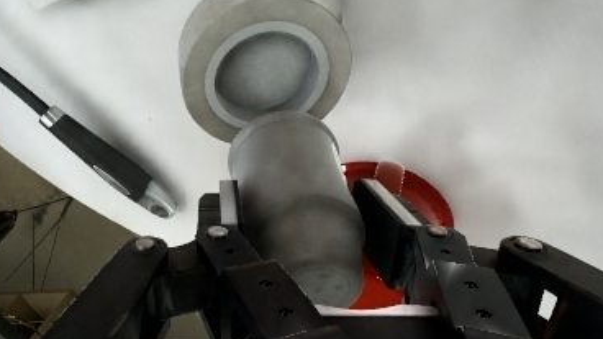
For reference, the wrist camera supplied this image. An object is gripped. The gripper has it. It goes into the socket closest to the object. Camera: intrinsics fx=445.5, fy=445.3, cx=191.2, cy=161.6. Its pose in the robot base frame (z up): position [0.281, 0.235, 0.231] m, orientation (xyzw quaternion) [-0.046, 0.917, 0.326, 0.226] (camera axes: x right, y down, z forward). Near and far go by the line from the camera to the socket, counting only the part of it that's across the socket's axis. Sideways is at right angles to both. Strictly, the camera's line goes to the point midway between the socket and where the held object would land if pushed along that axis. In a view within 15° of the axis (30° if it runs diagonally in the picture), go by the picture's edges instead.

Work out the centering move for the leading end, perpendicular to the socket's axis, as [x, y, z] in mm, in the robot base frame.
[0.6, -19.6, 1.4]
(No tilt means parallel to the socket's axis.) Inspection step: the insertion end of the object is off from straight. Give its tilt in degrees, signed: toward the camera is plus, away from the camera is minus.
-10°
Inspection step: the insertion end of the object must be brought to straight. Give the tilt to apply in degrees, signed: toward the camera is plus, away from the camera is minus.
10°
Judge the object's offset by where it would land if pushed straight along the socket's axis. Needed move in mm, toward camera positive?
19 mm
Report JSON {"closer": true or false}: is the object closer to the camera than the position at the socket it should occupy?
{"closer": false}
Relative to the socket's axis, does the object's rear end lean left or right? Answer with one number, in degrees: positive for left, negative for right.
3
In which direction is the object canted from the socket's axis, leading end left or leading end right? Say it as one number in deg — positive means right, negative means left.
3
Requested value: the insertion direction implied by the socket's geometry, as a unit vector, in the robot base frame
[0.51, -0.05, -0.86]
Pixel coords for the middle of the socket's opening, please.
(266, 80)
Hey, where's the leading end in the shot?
(282, 157)
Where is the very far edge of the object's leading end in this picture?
(297, 197)
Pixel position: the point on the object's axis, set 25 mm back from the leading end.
(291, 193)
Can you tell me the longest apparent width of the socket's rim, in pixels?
107
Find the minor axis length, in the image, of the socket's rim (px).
88
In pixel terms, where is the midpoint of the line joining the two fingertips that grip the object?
(292, 202)
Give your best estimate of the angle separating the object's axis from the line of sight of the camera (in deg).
34
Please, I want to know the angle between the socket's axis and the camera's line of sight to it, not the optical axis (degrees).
33
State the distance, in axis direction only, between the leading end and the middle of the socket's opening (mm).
30
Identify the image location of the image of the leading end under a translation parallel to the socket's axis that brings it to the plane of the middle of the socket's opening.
(267, 116)
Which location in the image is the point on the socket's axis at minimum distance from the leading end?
(282, 119)
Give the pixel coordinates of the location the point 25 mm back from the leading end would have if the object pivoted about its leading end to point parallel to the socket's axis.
(297, 200)
